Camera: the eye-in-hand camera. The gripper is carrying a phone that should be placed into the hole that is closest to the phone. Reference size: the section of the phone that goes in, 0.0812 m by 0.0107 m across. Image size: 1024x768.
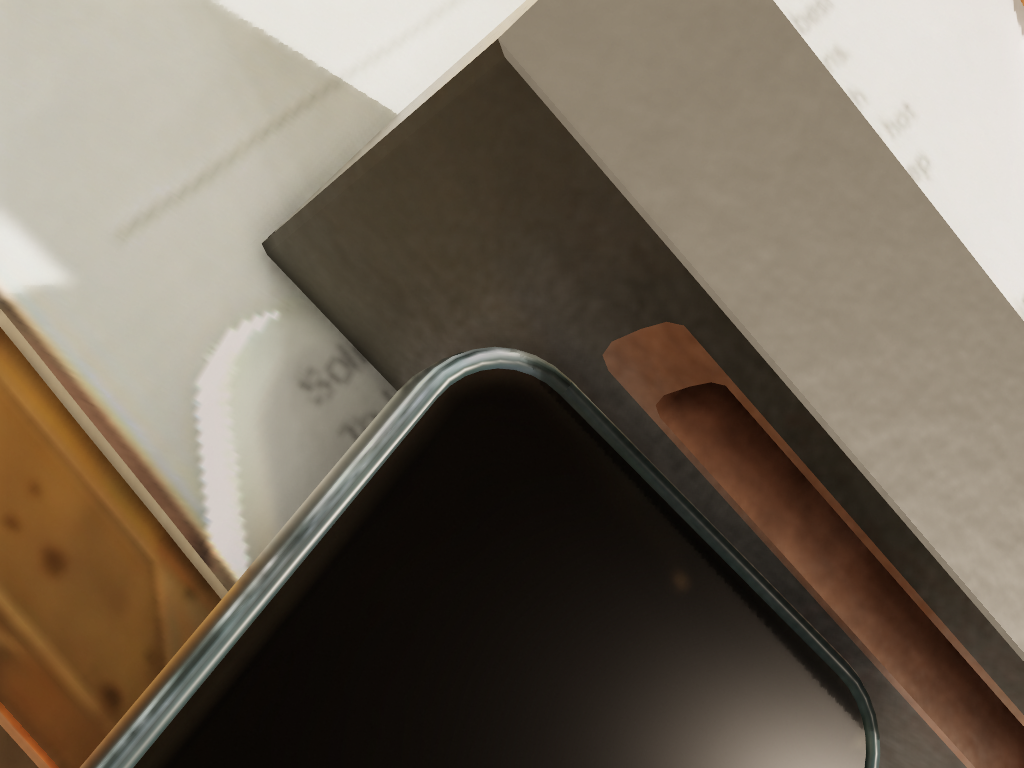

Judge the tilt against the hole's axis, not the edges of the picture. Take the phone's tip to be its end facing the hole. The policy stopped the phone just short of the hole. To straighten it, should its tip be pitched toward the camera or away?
Its tip should be pitched away from the camera.
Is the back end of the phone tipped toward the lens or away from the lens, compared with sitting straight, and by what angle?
Away from the lens, 4°
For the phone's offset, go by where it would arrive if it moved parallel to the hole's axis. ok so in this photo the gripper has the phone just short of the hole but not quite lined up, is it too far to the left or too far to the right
too far to the left
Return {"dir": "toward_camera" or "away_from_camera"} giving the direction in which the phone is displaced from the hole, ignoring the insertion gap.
{"dir": "toward_camera"}
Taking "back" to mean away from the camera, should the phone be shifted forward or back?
back
